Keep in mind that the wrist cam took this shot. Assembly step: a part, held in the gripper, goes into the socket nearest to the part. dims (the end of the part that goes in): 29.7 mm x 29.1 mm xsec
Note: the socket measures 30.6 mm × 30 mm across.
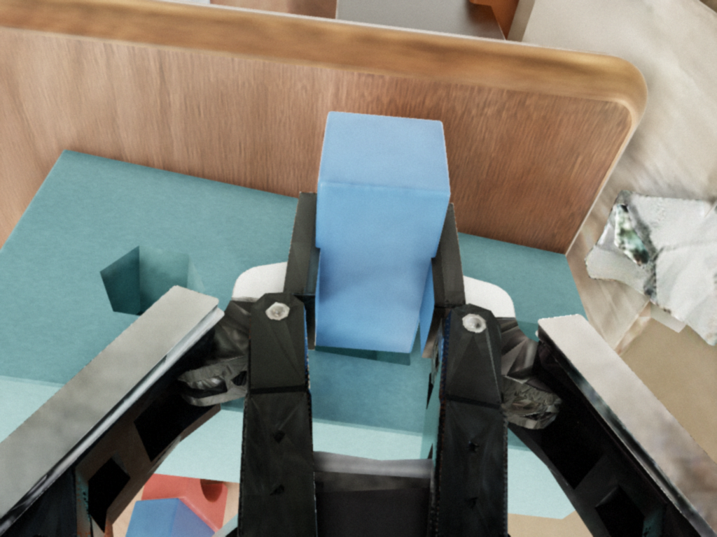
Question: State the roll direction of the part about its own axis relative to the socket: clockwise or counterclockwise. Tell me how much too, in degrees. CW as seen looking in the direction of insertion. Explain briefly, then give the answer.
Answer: Across its leading end, its midline runs from (316, 307) to (410, 315)
Matched to the socket, that would run from (316, 309) to (410, 313)
So it's rolled about 2° clockwise
Final answer: Clockwise, 2°
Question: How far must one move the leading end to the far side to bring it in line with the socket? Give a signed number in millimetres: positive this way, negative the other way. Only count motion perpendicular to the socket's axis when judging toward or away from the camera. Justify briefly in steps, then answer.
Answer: Leading end at (363, 311), socket at (362, 317)
Gap along the axis ≈ 3.1 mm
Pushed straight in, it lands at (361, 317)
Its miss has a component of 0.4 px to the near side
Scale that way ≈ 2.41 px/mm
Offset = 0.4 / 2.41 = 0.2 mm
Final answer: 0.2
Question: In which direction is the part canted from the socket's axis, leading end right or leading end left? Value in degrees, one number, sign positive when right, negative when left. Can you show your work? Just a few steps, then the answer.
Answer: Leading end at (363, 311)
50 mm back along its center line: (379, 182)
If it were straight, that would be at (418, 187)
The difference has a component of 36.9 px left
At about 4.07 px/mm, that's 36.9 / 4.07 = 9.1 mm
Its rear end leans asin(9.1 / 50) = 10° that way, so its leading end points right
Final answer: 10
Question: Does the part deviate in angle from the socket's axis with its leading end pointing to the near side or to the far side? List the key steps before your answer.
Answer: If it were straight, the part would be seen about 42° from end-on
It's seen about 39° from end-on
Its rear end leans 42 - 39 = 3° to the near side, so its leading end points to the far side
Final answer: Far side
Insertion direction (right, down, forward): [-0.26, 0.66, 0.70]
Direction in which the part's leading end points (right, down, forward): [-0.07, 0.69, 0.72]
